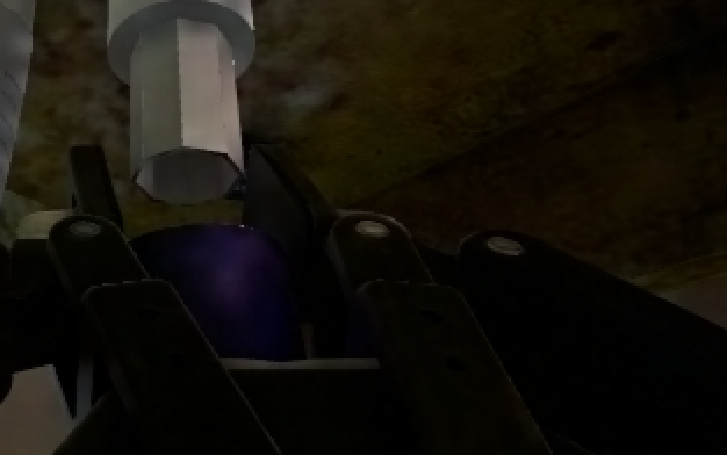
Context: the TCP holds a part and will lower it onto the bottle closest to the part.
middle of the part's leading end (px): [193, 266]
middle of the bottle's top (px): [186, 178]
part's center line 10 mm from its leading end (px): [199, 314]
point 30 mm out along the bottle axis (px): [193, 310]
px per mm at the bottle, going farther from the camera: 2.6
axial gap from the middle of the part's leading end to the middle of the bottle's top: 21 mm
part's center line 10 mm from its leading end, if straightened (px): [195, 314]
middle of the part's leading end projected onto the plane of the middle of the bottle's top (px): [188, 178]
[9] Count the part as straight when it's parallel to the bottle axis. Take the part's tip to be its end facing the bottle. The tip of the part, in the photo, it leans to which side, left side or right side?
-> left
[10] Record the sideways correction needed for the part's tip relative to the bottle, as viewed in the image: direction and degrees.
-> Right, 4°
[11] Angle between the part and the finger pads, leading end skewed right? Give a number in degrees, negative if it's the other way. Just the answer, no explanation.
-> 1
